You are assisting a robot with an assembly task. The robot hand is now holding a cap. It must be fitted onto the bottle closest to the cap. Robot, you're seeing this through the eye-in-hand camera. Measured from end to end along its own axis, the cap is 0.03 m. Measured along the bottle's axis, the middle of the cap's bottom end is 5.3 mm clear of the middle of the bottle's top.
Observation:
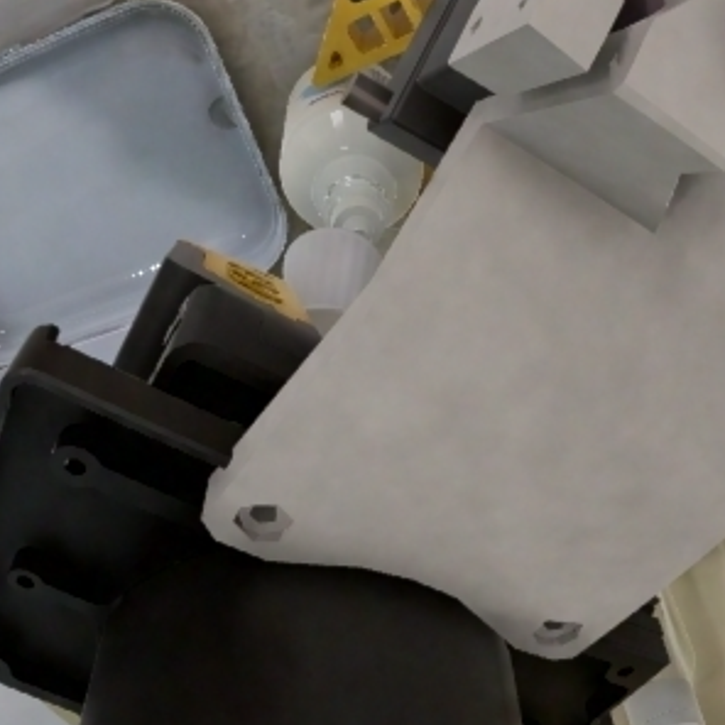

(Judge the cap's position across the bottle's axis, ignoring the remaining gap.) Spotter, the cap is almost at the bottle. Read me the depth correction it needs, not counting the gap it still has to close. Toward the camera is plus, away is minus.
+5.3 mm
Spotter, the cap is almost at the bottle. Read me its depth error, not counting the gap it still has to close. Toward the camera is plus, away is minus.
-5.3 mm
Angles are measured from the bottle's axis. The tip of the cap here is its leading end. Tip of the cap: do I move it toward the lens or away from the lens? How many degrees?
Away from the lens, 6°
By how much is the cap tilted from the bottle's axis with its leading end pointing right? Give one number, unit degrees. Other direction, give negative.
5
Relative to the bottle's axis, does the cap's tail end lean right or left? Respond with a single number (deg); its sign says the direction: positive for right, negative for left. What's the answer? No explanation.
-5
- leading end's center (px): (333,269)
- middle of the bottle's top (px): (359,239)
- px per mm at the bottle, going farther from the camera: 3.6
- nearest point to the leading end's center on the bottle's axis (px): (359,248)
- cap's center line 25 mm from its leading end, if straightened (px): (334,319)
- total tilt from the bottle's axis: 8°
